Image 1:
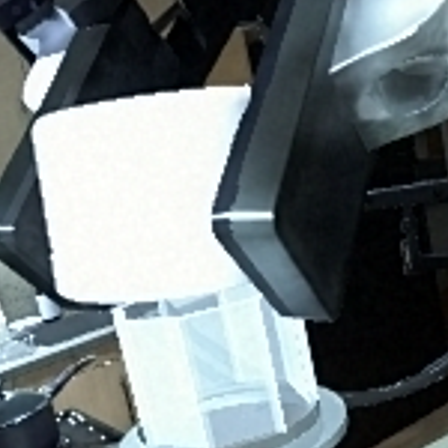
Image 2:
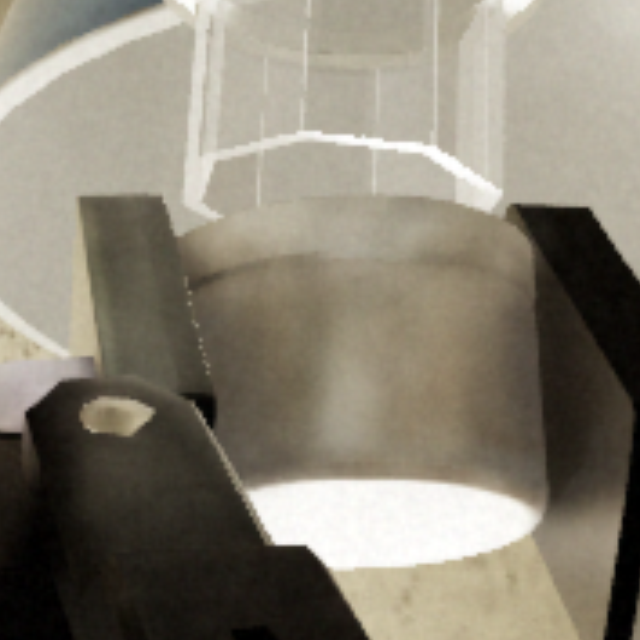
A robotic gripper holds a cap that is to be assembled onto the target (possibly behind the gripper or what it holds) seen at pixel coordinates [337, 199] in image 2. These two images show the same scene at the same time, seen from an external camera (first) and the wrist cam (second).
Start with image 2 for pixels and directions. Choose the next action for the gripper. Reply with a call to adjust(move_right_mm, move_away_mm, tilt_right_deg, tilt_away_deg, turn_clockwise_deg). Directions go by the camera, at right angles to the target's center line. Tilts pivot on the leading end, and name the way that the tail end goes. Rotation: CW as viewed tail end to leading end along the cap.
adjust(-0.4, -4.7, -6, 1, 0)
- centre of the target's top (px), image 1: [199, 293]
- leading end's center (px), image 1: [180, 272]
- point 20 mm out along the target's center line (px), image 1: [165, 149]
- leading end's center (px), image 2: [339, 268]
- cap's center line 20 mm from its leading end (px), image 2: [354, 507]
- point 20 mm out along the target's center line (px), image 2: [326, 439]
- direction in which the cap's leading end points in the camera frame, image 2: [0.00, -0.89, 0.45]
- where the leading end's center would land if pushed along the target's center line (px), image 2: [341, 220]
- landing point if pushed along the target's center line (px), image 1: [187, 302]
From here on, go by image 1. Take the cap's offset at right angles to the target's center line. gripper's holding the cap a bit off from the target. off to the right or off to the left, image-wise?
to the left
